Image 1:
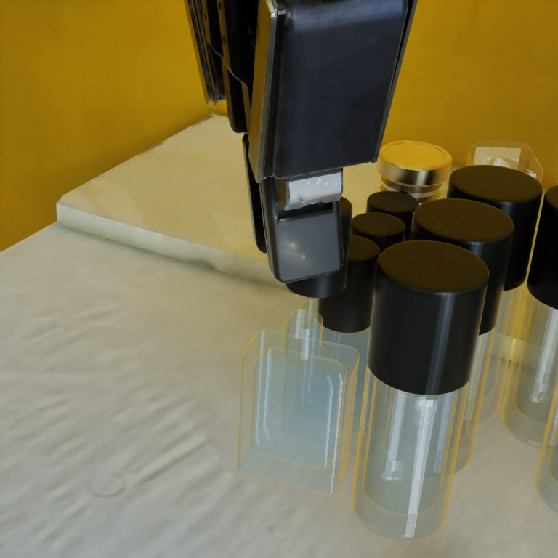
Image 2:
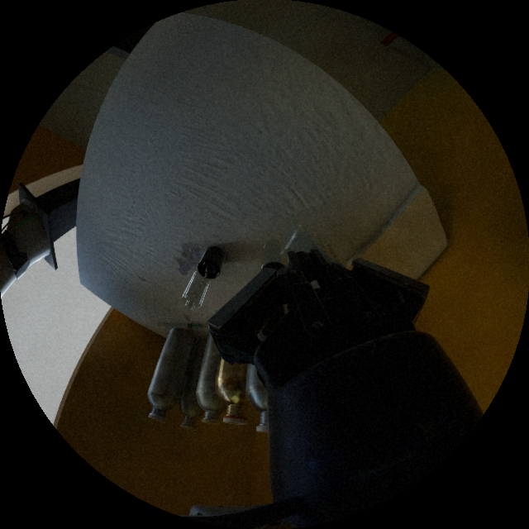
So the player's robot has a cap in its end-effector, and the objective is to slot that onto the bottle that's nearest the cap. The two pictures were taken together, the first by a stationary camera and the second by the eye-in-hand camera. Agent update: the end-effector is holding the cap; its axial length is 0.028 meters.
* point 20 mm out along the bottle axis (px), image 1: (307, 263)
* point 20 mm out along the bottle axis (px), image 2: (300, 261)
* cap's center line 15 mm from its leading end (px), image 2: (303, 268)
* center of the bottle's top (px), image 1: (303, 318)
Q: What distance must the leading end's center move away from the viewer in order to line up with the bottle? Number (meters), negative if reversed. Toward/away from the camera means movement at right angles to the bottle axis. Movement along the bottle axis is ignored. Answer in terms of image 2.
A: -0.0035
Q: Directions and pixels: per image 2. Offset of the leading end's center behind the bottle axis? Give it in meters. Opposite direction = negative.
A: 0.0035
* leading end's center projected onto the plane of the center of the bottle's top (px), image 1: (312, 316)
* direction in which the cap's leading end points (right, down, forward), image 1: [-0.05, 0.89, 0.45]
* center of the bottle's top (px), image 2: (297, 250)
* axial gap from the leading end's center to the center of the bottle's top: 0.0122 m
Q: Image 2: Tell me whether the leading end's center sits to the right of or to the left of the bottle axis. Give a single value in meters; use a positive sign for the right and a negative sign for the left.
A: 0.0001
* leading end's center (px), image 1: (315, 283)
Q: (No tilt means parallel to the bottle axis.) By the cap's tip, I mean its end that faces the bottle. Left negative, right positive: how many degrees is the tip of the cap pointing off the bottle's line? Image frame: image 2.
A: -2°
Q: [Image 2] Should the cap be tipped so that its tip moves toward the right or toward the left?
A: Its tip should move toward the right.
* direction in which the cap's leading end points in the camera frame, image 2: [-0.03, -0.56, 0.83]
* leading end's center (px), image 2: (300, 259)
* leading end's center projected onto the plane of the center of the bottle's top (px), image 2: (298, 253)
